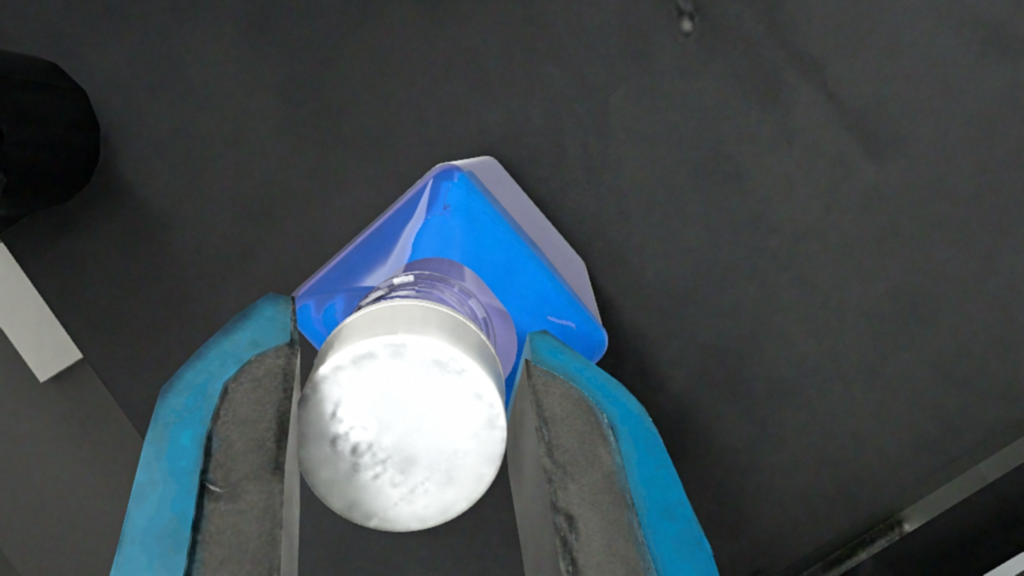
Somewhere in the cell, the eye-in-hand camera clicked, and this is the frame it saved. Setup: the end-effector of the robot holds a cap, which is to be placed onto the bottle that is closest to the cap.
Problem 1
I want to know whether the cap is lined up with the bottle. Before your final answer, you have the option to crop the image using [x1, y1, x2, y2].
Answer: [260, 220, 600, 560]
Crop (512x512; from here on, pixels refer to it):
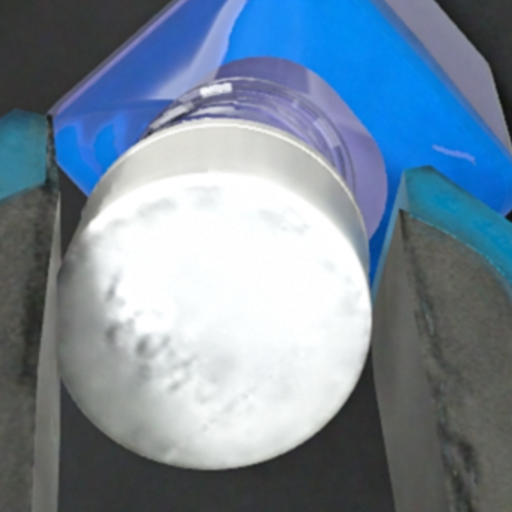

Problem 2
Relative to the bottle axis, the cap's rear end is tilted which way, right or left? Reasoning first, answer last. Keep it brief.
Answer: Leading end at (223, 257)
20 mm back along its center line: (212, 317)
If it were straight, that would be at (192, 309)
The difference has a component of 19.4 px right
At about 8.06 px/mm, that's 19.4 / 8.06 = 2.4 mm
Its rear end leans asin(2.4 / 20) = 7° that way, so its leading end points left
Answer: Right

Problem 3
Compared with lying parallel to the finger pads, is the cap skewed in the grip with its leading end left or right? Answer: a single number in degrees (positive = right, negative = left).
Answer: 5

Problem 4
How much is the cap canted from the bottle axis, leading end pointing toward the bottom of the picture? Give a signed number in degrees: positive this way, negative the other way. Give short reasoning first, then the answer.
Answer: Leading end at (223, 257)
20 mm back along its center line: (212, 317)
If it were straight, that would be at (192, 309)
The difference has a component of 8.3 px toward the bottom of the picture
At about 7.72 px/mm, that's 8.3 / 7.72 = 1.1 mm
Its rear end leans asin(1.1 / 20) = 3° that way, so its leading end points toward the top of the picture
Answer: -3

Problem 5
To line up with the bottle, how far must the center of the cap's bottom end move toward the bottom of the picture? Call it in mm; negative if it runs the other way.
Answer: -0.4
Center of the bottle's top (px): (217, 220)
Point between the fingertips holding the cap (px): (230, 189)
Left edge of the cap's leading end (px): (75, 262)
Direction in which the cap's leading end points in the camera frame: [-0.07, -0.24, 0.97]
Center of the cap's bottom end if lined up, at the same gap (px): (193, 254)
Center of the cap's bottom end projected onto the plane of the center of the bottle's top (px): (243, 223)
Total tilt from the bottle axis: 8°
